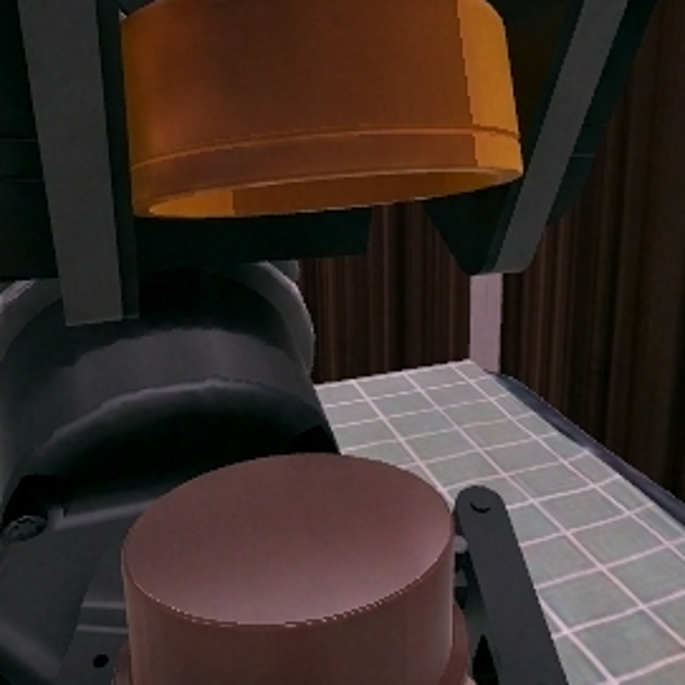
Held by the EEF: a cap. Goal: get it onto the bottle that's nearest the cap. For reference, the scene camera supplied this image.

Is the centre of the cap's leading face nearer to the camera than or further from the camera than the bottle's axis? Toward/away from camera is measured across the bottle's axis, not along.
Further
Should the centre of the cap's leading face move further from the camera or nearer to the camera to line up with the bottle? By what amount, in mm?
5 mm nearer
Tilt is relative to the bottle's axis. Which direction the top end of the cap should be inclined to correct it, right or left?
It should be inclined to the right.
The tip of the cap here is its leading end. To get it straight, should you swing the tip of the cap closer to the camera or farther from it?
farther
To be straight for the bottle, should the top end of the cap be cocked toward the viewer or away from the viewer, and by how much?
Toward the viewer, 14°
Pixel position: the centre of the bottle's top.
[295, 522]
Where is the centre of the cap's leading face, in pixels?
[331, 196]
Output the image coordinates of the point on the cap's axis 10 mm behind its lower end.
[320, 98]
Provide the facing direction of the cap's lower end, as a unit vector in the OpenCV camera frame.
[0.11, 0.99, 0.07]
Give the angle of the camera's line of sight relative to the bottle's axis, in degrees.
59
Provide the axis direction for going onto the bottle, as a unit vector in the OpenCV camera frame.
[-0.03, 0.96, 0.29]
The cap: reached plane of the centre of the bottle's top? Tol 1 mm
No
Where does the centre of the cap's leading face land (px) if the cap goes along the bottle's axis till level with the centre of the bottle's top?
[339, 494]
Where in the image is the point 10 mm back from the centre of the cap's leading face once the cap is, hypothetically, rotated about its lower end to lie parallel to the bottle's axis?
[329, 96]
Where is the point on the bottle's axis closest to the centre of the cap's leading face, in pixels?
[281, 205]
